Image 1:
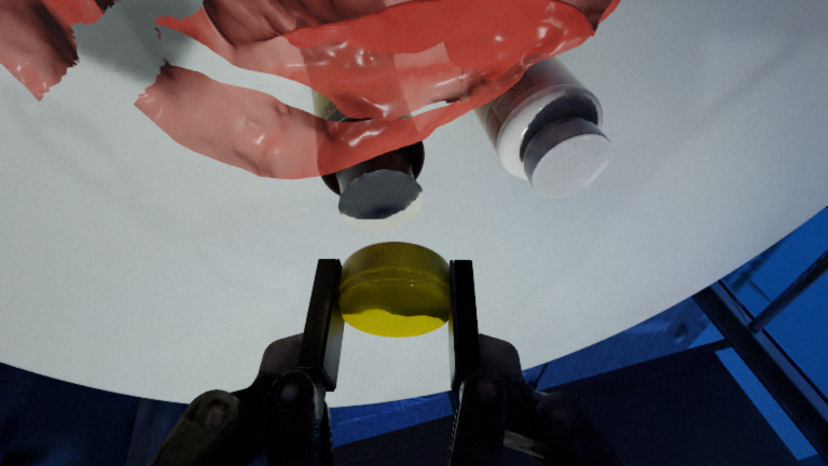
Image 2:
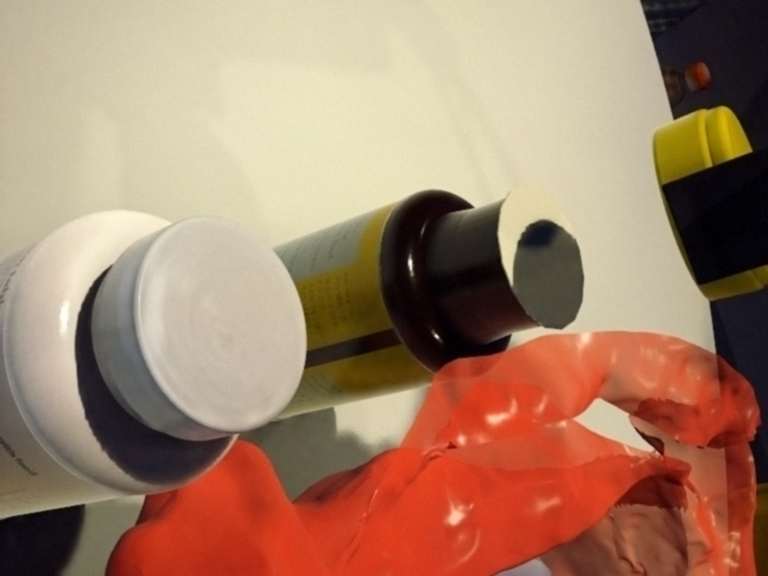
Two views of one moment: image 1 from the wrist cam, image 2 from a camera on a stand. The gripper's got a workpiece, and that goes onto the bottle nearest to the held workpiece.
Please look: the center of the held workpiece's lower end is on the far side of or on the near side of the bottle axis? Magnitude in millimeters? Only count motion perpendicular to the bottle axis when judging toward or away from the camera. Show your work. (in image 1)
Image 1: leading end at (396, 275), bottle at (381, 203)
Image 2: leading end at (685, 213), bottle at (543, 256)
Let g be the gap along the axis, d the offset away from image 1's camera, and s the offset to the right in image 1
s ≈ -0.4 mm
In image 1 it looks 26.4 mm out along the axis: 0.71 g + 0.71 d = 26.4
In image 2 it looks -0.3 mm across the axis (down is positive): -0.99 d + 0.11 s = -0.3
Solving: g = 36.9 mm, d = 0.3 mm
Answer: Far side, 0.3 mm
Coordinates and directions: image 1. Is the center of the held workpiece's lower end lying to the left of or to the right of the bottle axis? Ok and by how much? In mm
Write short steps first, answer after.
Leading end at (396, 275), bottle at (381, 203)
Gap along the axis ≈ 37.1 mm
Pushed straight on, it lands at (380, 204)
Its miss has a component of 0.9 px left
Scale that way ≈ 2.39 px/mm
Offset = 0.9 / 2.39 = 0.4 mm
Answer: Left, 0.4 mm
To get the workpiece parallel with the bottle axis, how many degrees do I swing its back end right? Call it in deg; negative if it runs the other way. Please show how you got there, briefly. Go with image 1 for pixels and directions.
Leading end at (396, 275)
10 mm back along its center line: (395, 299)
If it were straight, that would be at (401, 299)
The difference has a component of 6.3 px left
At about 2.9 px/mm, that's 6.3 / 2.9 = 2.2 mm
Its back end leans asin(2.2 / 10) = 13° that way, so its leading end points right
Answer: 13
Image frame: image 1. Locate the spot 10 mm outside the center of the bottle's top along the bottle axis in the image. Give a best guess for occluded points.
(385, 221)
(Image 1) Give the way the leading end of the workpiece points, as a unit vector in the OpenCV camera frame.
[0.01, -0.77, 0.64]
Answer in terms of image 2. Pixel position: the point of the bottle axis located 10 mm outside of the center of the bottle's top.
(579, 245)
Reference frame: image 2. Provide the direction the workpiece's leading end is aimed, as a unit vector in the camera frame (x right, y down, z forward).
[-0.85, 0.28, 0.45]
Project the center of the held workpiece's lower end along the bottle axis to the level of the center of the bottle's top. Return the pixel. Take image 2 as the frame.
(543, 254)
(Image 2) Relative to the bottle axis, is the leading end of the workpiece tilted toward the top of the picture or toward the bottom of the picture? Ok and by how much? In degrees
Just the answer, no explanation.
Down, 1 degree
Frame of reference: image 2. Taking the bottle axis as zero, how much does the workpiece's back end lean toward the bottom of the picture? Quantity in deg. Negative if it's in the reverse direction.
-1
